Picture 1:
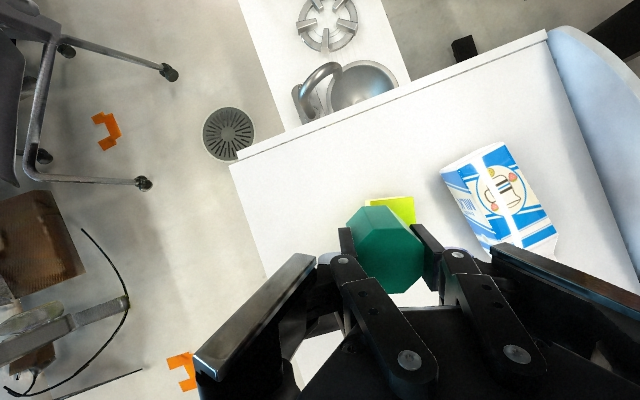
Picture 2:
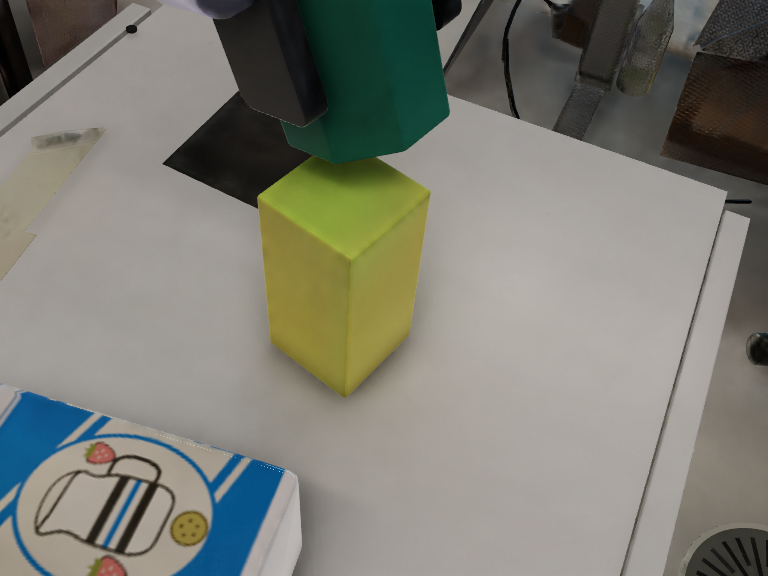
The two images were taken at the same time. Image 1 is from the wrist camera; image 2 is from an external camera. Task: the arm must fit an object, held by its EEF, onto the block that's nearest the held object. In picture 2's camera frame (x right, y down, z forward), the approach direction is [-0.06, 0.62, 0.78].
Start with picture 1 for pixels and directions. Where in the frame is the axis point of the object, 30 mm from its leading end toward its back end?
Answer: [385, 254]
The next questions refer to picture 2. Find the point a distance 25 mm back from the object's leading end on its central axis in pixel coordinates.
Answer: [342, 14]
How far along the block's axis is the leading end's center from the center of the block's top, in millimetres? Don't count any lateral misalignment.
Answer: 10.9 mm
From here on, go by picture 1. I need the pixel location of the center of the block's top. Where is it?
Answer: [393, 219]
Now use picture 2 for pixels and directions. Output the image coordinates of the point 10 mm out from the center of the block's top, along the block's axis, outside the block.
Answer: [346, 160]
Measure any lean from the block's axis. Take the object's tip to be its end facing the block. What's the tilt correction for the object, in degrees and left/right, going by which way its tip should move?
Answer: 15.0° left
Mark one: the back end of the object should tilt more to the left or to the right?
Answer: right
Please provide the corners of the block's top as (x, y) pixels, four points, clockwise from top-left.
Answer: [254, 195], [340, 132], [434, 189], [351, 260]
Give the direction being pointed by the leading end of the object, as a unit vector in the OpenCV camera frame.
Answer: [0.20, 0.69, 0.69]
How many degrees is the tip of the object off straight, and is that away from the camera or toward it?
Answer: 6.4°, toward the camera
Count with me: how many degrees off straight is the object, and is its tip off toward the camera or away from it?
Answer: 6.4 degrees, toward the camera.
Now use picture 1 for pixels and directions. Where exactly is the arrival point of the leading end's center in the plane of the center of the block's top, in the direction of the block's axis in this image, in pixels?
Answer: [373, 231]
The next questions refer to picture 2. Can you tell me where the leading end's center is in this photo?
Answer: [367, 113]
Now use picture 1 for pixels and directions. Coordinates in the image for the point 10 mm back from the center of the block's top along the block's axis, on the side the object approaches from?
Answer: [396, 221]
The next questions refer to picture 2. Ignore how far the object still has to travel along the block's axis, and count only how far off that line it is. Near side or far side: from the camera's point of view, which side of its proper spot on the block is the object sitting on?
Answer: Far side
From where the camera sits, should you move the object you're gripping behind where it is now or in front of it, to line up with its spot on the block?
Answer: In front
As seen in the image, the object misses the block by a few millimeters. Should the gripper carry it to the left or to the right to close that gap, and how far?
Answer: To the left, 4.3 mm
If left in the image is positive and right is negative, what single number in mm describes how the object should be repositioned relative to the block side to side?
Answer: +4.3 mm
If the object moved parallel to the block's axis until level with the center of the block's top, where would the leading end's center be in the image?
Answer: [365, 148]
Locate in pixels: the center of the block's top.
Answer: [345, 192]
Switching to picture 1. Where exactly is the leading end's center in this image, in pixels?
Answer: [374, 233]
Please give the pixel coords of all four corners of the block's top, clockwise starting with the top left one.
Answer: [369, 200], [413, 196], [418, 239], [373, 243]
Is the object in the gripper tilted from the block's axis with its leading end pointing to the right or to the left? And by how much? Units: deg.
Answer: left, 6.2°
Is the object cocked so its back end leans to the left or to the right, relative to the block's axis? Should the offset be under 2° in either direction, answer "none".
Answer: right
